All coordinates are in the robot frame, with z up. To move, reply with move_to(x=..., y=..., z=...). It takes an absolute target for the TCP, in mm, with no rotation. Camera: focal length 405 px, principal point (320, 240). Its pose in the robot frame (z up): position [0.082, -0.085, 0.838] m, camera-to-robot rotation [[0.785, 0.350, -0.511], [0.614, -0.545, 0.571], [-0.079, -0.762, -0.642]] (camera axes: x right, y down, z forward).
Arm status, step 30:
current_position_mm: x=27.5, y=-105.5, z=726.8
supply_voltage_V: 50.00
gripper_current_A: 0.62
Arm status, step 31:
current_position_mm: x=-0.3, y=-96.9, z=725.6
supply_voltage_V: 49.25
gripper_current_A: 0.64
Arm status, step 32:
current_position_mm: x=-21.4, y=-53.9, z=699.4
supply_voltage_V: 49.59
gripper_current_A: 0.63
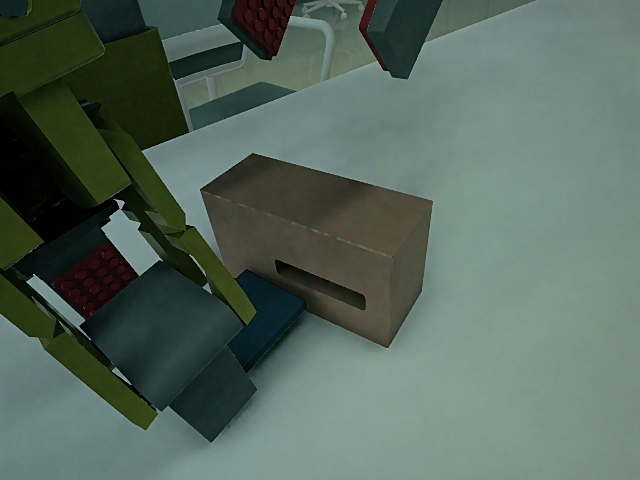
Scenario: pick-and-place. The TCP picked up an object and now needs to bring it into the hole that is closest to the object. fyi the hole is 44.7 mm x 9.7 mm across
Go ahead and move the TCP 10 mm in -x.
move_to(x=-31.4, y=-53.9, z=699.4)
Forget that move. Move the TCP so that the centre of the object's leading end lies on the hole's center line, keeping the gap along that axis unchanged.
move_to(x=0.0, y=-51.9, z=708.5)
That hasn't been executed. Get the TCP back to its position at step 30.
move_to(x=27.5, y=-105.5, z=726.8)
